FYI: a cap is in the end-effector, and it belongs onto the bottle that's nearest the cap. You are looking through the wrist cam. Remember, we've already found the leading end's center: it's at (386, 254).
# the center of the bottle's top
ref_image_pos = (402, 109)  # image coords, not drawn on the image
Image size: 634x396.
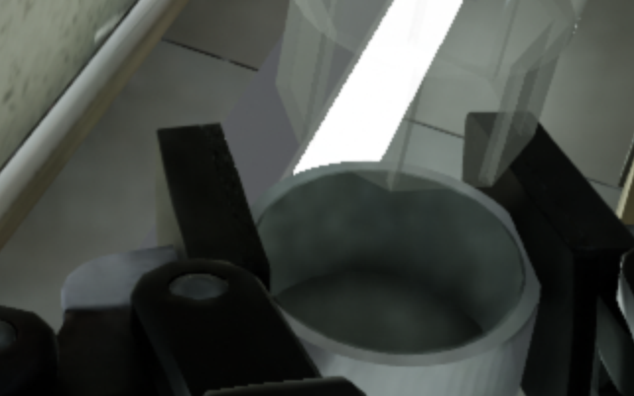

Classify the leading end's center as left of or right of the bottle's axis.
right
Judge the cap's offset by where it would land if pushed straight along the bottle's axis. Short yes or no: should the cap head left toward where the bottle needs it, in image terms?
Yes
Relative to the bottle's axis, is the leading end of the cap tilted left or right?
left
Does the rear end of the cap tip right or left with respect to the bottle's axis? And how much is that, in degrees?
right, 5 degrees
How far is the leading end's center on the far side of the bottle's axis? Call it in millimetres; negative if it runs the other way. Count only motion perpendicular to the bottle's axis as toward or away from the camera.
-5.3
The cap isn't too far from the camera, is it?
No, it isn't.
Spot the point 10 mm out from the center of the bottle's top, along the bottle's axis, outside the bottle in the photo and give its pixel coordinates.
(383, 185)
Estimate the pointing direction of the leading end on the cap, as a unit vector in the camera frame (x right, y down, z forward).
[-0.03, -0.81, -0.59]
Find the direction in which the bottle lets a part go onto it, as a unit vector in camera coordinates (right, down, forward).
[0.05, -0.80, -0.60]
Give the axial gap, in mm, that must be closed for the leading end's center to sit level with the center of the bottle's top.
14.3 mm
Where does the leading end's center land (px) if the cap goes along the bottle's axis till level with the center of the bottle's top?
(413, 146)
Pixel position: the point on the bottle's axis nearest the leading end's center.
(375, 216)
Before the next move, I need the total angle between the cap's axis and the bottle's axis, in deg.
5 degrees
